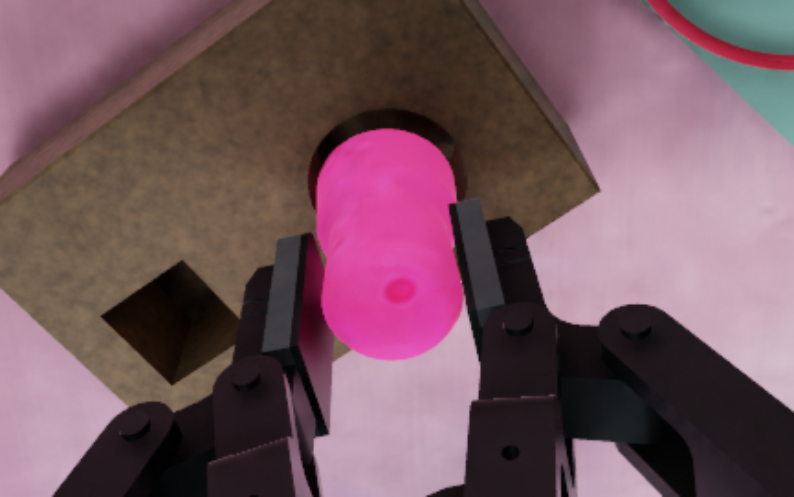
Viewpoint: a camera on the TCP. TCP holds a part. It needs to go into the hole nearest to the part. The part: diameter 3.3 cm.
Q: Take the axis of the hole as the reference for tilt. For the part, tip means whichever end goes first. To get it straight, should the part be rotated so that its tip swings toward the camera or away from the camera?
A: Away from the camera
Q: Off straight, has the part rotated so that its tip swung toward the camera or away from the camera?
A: Toward the camera
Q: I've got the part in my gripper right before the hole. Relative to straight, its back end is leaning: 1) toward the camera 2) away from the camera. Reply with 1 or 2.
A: 2
